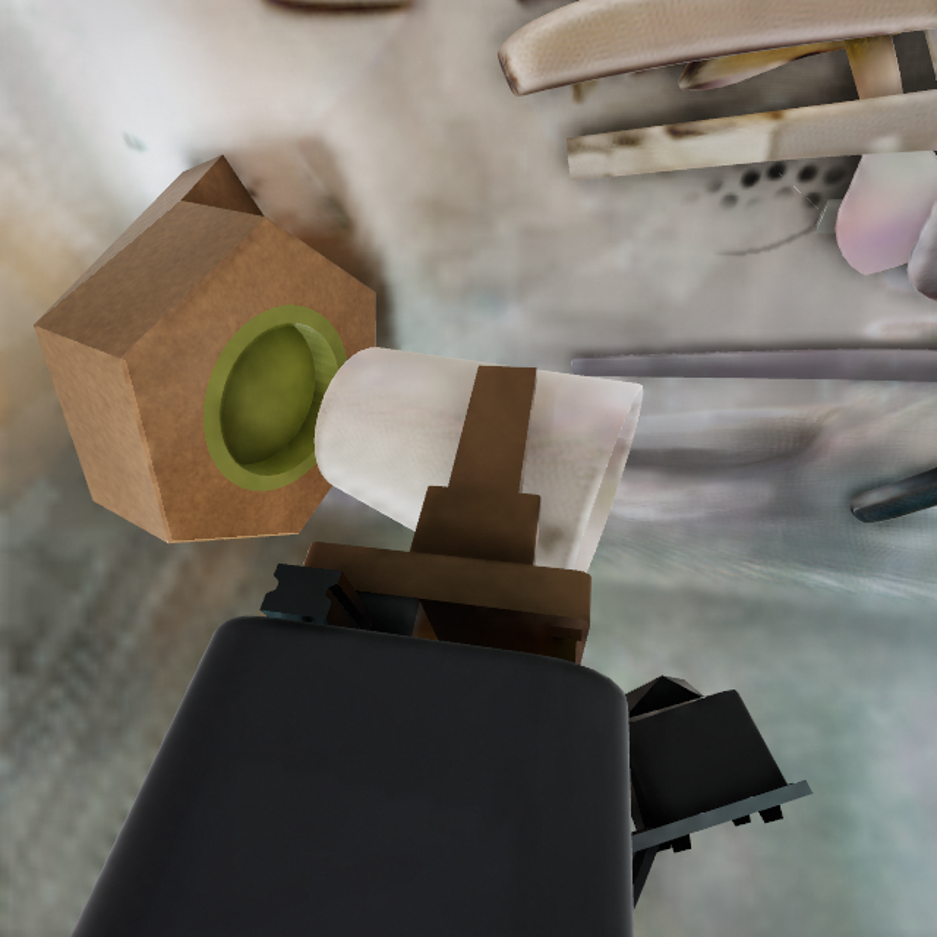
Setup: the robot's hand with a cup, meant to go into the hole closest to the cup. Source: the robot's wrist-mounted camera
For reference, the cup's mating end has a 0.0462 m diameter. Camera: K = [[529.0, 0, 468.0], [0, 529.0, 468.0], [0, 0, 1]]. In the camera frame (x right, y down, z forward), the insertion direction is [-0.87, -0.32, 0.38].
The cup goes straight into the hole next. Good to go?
Not yet. Swing the cup's tail end 3° closer to the camera, pivoting on its leading end. Move the cup 3.1 mm down in the image. Then slide it straight in.
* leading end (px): (361, 418)
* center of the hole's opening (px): (286, 402)
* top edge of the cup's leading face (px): (384, 350)
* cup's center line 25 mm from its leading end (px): (432, 442)
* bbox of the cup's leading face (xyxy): [312, 346, 400, 486]
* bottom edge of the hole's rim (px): (260, 475)
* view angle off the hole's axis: 48°
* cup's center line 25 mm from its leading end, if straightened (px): (430, 443)
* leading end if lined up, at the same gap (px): (358, 428)
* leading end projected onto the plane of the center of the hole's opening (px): (289, 392)
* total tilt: 3°
